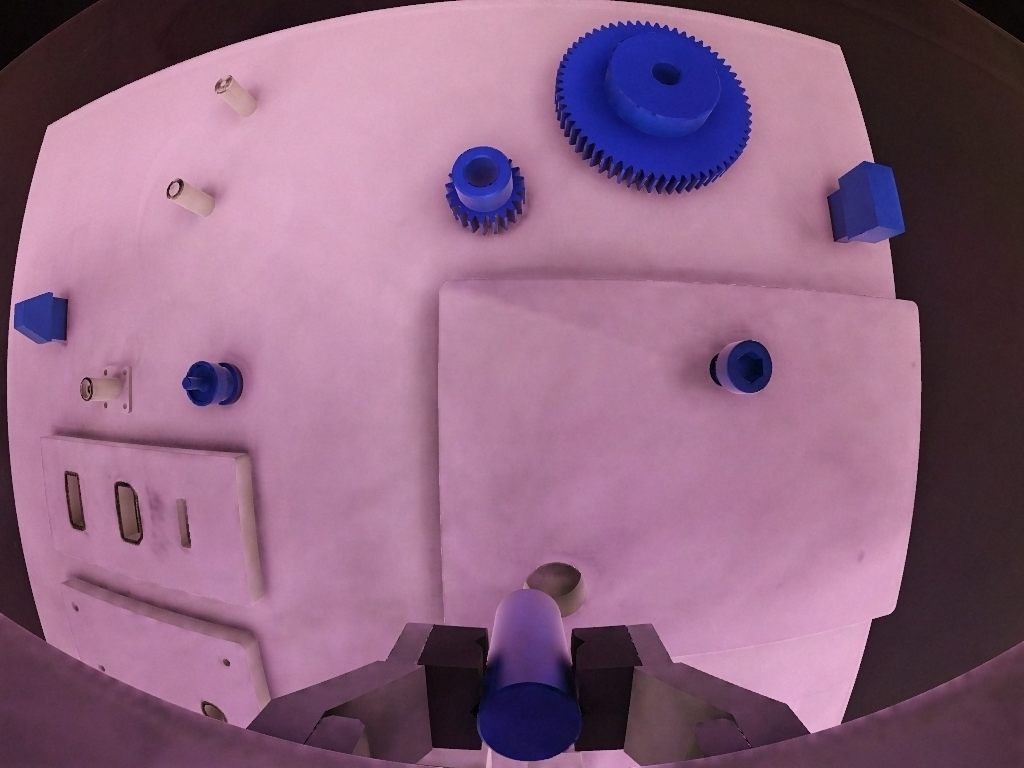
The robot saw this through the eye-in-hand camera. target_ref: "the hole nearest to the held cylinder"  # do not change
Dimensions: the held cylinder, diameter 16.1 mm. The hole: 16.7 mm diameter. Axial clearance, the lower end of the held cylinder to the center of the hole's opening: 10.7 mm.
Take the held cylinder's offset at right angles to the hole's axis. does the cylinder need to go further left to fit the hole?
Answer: no

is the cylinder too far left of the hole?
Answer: yes

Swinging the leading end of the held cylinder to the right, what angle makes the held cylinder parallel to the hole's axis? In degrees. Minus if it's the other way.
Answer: 1

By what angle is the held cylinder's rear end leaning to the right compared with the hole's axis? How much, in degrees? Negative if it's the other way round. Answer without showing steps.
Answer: 1

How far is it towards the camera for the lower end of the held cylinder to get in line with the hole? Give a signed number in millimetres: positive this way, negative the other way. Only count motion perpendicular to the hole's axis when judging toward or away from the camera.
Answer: 2.1

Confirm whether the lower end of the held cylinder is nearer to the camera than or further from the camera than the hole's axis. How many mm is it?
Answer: Further, 2.1 mm

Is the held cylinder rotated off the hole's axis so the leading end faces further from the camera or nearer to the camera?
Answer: Further
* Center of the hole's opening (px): [555, 591]
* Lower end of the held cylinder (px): [528, 617]
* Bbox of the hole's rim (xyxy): [523, 562, 586, 618]
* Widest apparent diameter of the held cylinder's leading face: 65 px
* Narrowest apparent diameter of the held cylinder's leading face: 58 px
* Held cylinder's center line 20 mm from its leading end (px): [528, 650]
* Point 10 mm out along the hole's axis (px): [557, 607]
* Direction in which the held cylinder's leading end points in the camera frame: [0.03, 0.12, 0.99]
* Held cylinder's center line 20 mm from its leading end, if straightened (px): [527, 660]
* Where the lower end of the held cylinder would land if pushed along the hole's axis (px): [528, 599]
